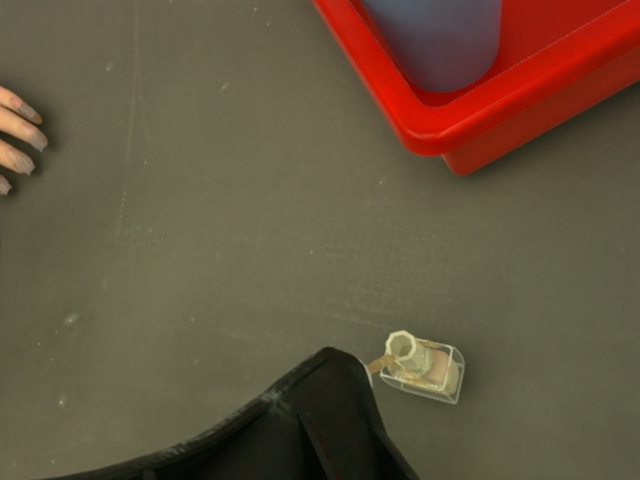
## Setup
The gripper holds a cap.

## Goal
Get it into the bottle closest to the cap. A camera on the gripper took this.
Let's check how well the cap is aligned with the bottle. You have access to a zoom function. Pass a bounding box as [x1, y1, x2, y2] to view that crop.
[360, 300, 460, 400]
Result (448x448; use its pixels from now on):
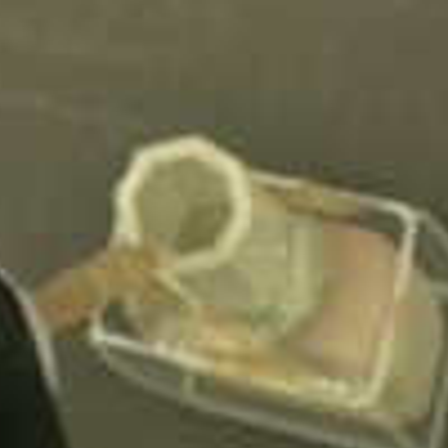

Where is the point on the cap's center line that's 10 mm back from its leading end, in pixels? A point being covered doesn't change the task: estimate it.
(84, 289)

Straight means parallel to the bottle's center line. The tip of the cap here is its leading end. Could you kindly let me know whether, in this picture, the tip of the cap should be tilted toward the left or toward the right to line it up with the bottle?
The tip should be tilted toward the left.

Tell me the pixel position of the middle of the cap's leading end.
(147, 255)

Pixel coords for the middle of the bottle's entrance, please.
(184, 205)

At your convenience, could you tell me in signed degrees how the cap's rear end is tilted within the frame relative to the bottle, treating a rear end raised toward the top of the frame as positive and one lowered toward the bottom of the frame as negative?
-24°

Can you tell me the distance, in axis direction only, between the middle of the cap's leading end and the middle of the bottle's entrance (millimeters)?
3

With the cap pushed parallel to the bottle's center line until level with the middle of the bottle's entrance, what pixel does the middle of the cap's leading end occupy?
(155, 262)

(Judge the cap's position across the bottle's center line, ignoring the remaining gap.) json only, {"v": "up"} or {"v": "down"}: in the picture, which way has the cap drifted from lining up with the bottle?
{"v": "down"}

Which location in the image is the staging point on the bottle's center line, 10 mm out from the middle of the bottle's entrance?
(154, 175)

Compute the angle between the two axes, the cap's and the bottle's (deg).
31
